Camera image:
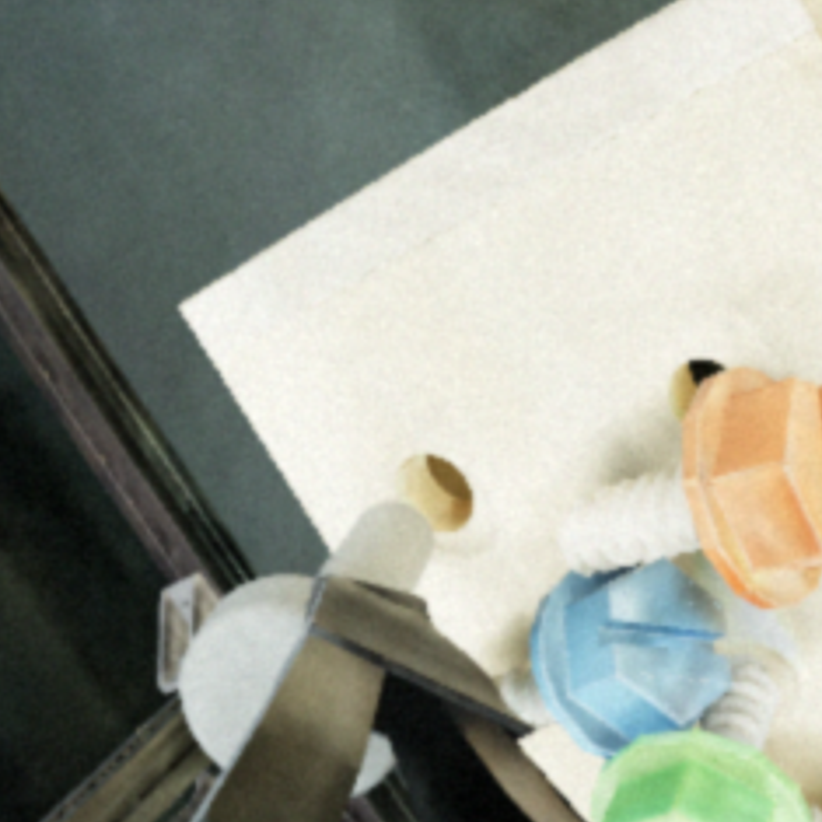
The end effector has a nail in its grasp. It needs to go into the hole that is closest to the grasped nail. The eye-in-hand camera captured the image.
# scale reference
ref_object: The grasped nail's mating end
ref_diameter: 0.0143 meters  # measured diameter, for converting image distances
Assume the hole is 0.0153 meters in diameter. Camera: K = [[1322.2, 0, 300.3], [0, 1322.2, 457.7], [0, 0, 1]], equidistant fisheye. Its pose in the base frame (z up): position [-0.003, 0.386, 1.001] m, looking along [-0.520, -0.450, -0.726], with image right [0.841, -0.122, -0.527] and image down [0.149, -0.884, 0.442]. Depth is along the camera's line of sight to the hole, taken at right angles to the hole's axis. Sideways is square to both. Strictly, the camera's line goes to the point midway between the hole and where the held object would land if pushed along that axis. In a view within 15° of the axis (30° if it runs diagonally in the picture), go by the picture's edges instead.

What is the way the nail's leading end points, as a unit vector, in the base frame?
[-0.23, -0.09, -0.97]

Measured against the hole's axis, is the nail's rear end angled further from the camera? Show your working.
Leading end at (395, 537)
10 mm back along its center line: (379, 564)
If it were straight, that would be at (366, 566)
The difference has a component of 9.5 px nearer to the camera
At about 4.36 px/mm, that's 9.5 / 4.36 = 2.2 mm
Its rear end leans asin(2.2 / 10) = 13° that way, so its leading end points further from the camera
Answer: no

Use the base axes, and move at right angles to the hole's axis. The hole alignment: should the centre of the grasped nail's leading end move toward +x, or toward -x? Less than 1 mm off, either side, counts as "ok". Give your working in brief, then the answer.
Move to the right ≈ -0.5 mm, along [0.75, -0.66, 0.00]
Move further from the camera ≈ -3.9 mm, along [-0.66, -0.75, 0.00]
x: -0.5 × 0.75 + -3.9 × -0.66 = 2.2 mm
Answer: +x

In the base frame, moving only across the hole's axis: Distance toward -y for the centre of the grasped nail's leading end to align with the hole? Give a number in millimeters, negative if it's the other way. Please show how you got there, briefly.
Move to the right ≈ -0.5 mm, along [0.75, -0.66, 0.00]
Move further from the camera ≈ -3.9 mm, along [-0.66, -0.75, 0.00]
y: -0.5 × -0.66 + -3.9 × -0.75 = 3.3 mm
Answer: -3.3

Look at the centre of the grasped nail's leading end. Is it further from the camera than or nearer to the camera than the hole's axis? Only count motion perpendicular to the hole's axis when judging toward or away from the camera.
further

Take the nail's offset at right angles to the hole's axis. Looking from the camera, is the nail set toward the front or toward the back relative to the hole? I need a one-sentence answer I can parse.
It is set toward the back.

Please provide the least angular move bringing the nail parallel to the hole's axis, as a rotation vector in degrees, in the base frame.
[5, -13, 0]
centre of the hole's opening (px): (434, 493)
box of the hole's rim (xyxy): [395, 454, 473, 532]
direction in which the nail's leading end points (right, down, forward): [0.33, -0.38, 0.86]
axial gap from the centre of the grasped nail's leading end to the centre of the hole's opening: 10.7 mm
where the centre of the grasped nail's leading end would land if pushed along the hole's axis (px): (424, 507)
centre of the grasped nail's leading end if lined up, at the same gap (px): (405, 523)
